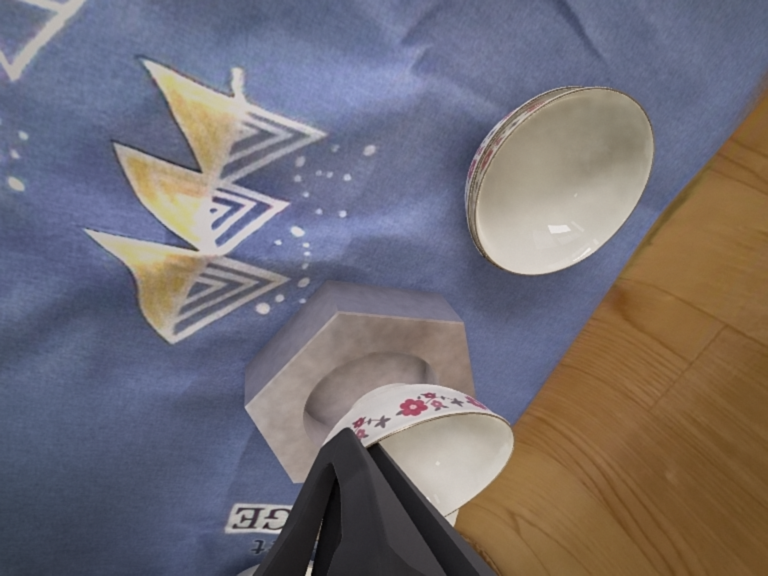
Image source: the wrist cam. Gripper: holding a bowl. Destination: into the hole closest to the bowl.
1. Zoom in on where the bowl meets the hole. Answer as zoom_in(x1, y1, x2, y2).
zoom_in(170, 50, 620, 500)
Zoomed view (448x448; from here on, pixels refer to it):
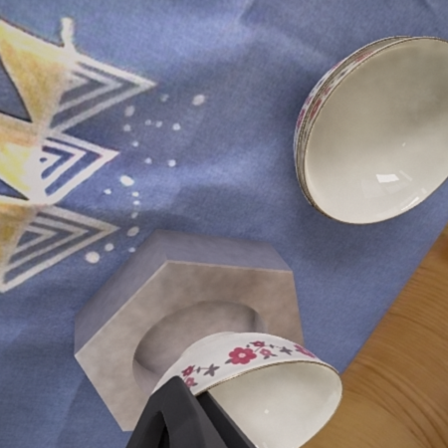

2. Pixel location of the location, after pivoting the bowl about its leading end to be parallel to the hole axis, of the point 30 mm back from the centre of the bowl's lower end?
(234, 412)

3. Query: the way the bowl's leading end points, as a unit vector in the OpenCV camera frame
[-0.33, -0.58, 0.74]

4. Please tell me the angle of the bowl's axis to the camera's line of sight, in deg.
57°

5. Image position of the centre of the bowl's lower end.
(214, 359)

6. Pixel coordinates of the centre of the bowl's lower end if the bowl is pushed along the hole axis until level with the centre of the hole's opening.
(197, 314)

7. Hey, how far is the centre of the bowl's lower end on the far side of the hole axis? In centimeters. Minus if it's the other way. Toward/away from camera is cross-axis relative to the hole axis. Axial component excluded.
-3.3

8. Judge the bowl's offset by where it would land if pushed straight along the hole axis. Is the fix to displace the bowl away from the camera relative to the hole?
Yes

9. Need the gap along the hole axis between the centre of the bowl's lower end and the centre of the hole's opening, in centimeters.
3.3 cm

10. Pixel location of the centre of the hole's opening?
(203, 356)

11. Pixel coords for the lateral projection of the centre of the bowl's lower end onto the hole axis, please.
(220, 402)

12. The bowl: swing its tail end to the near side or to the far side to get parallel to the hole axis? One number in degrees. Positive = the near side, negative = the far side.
8

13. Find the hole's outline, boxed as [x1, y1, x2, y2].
[132, 299, 268, 405]

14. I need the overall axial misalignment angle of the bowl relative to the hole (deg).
8°
